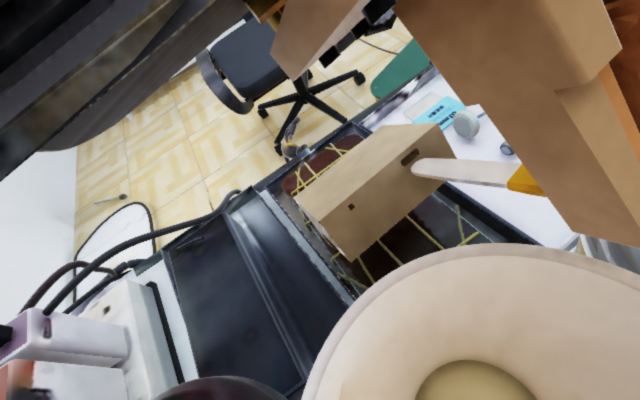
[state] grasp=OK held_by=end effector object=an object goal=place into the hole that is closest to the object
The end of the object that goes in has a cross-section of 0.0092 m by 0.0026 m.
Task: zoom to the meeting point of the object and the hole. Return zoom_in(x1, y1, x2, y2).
zoom_in(350, 130, 460, 240)
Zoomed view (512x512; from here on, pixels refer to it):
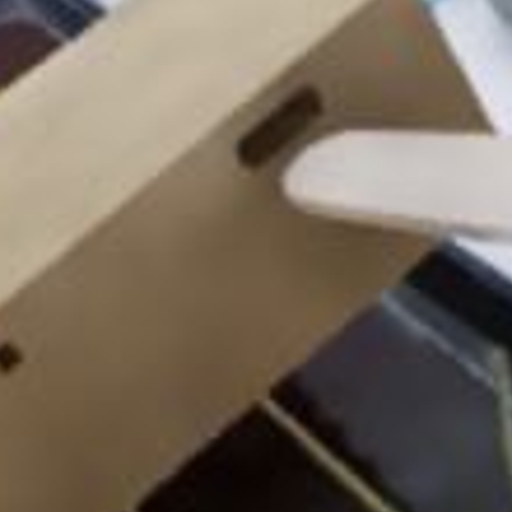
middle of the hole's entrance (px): (280, 128)
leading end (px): (299, 170)
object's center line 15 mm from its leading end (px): (401, 178)
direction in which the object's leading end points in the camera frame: [-0.26, -0.15, 0.95]
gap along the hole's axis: 6 mm
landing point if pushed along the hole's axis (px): (265, 164)
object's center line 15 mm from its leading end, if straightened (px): (404, 187)
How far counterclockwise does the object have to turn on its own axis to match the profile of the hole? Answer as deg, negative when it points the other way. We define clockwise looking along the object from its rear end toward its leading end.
-9.4
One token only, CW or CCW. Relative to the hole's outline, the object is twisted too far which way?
CCW
